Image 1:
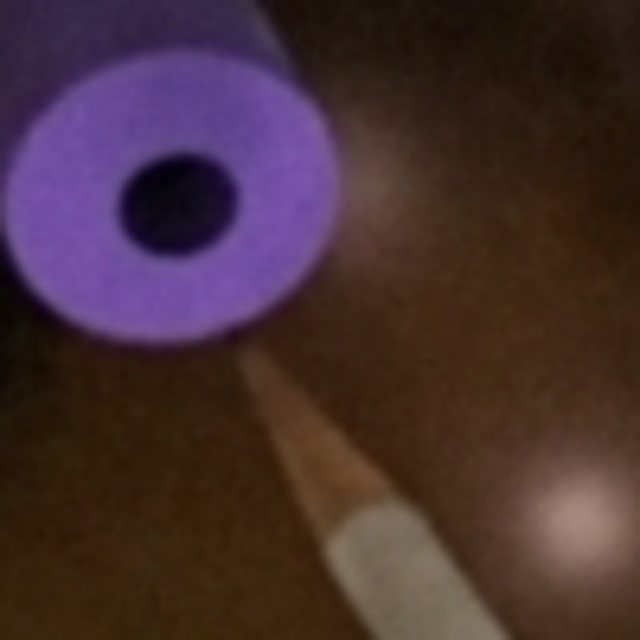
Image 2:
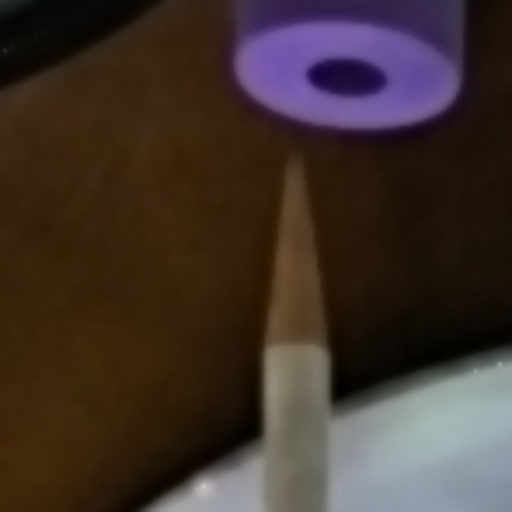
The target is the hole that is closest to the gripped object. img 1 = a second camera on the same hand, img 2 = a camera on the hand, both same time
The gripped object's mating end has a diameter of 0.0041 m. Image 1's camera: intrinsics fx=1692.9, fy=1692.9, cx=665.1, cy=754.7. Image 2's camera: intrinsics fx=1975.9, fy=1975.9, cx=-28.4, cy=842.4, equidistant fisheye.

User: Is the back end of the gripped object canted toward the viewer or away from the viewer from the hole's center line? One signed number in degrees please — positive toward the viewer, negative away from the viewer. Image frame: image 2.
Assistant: -3
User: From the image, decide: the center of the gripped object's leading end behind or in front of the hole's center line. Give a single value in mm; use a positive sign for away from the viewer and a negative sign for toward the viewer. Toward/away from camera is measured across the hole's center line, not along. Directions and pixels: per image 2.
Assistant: 4.3
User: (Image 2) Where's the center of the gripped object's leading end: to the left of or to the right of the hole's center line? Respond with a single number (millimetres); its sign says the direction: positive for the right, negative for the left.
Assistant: -4.3
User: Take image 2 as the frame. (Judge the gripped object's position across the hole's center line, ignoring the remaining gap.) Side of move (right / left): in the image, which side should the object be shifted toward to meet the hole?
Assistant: Right
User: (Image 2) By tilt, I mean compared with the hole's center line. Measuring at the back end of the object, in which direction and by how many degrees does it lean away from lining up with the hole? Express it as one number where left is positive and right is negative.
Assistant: -5°
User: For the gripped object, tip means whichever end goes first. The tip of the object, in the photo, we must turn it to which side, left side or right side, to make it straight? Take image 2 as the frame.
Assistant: right
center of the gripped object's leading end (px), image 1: (231, 328)
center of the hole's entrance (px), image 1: (179, 207)
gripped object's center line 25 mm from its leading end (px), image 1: (407, 591)
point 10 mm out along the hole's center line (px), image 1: (229, 310)
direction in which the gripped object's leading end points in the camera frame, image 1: [-0.52, -0.70, 0.49]
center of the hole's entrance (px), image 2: (347, 78)
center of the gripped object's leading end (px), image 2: (295, 139)
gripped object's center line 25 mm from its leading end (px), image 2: (296, 397)
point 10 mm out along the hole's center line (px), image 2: (340, 175)
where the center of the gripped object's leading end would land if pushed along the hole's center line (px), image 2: (298, 95)
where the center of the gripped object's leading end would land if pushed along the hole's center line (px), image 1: (209, 282)
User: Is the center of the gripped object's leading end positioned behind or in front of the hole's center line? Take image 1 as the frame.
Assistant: behind
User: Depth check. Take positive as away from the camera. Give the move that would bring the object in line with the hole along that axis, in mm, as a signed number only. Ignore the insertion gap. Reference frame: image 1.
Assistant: -6.1
